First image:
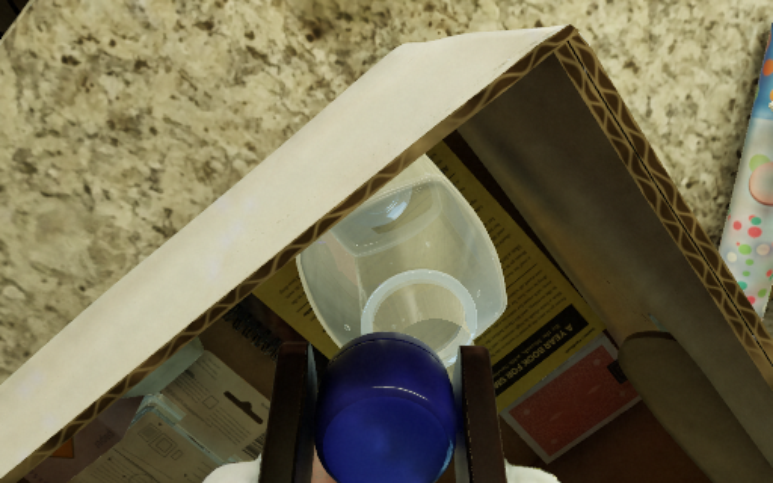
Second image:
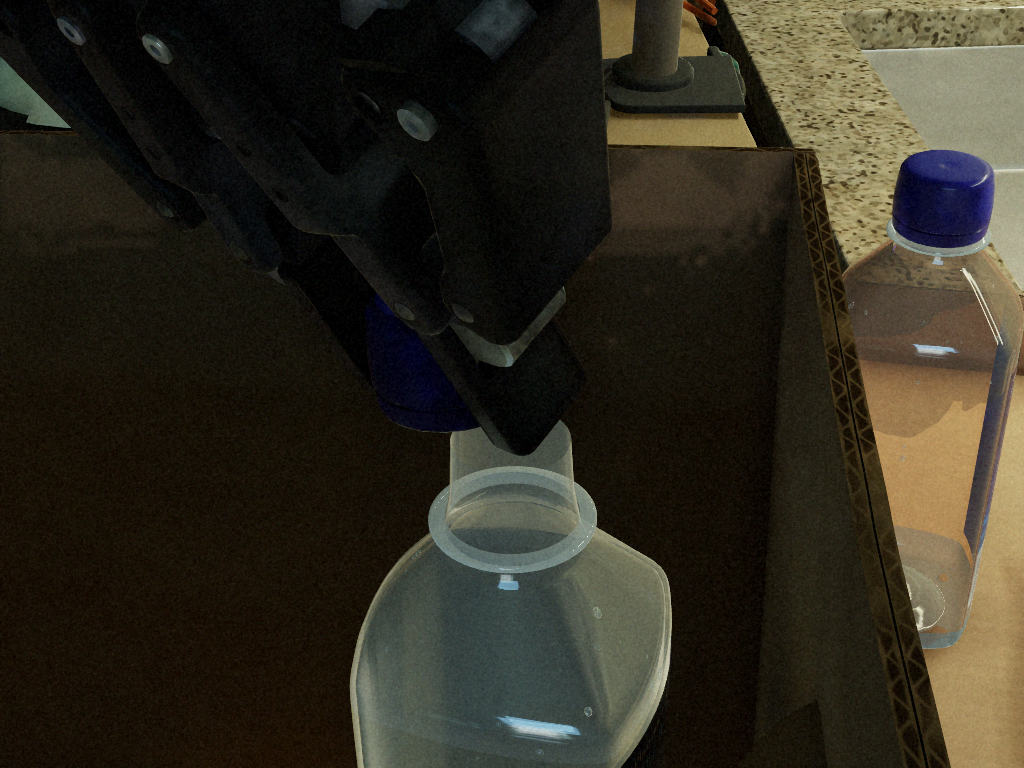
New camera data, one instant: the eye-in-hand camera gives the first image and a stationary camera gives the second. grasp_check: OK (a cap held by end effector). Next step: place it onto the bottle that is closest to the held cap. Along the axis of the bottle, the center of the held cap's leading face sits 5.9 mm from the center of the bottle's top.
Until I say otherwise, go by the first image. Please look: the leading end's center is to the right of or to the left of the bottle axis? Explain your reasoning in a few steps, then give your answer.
Leading end at (386, 384), bottle at (431, 359)
Gap along the axis ≈ 5.9 mm
Pushed straight on, it lands at (383, 370)
Its miss has a component of 48.9 px to the left
Scale that way ≈ 3.99 px/mm
Offset = 48.9 / 3.99 = 12.3 mm
Answer: Left
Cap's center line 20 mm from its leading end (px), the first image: (385, 441)
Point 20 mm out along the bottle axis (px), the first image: (447, 409)
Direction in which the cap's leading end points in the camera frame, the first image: [0.01, -0.35, 0.94]
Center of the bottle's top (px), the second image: (510, 439)
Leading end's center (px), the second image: (456, 394)
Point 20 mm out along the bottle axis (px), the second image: (508, 348)
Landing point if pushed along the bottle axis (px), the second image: (457, 420)
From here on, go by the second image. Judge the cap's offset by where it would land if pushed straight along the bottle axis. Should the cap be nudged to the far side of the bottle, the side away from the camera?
No
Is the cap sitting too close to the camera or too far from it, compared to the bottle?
Too far
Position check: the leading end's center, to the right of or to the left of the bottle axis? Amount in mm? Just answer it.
Left, 10.0 mm
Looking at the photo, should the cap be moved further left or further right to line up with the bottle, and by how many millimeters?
Further right, 10.0 mm
